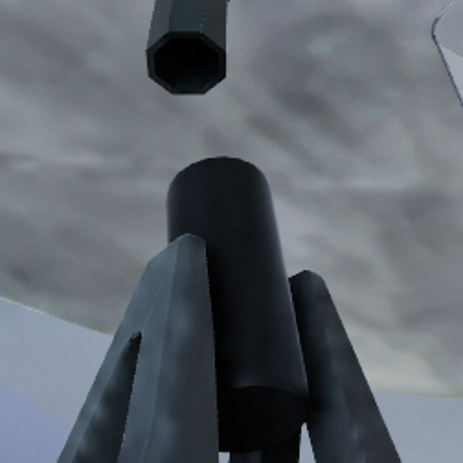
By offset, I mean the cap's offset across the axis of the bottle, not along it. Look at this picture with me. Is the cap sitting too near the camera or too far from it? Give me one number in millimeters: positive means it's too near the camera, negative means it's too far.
-22.4 mm
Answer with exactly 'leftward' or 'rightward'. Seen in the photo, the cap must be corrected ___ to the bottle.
leftward
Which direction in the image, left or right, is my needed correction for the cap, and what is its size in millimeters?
Left, 7.8 mm
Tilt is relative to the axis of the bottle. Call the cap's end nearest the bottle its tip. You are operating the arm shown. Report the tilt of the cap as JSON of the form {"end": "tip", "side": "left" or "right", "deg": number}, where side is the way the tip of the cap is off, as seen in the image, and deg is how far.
{"end": "tip", "side": "left", "deg": 6}
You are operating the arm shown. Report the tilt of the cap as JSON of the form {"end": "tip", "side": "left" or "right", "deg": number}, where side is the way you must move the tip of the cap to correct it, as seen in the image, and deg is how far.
{"end": "tip", "side": "right", "deg": 6}
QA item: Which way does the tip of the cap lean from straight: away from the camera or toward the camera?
The tip leans 5° away from the camera.
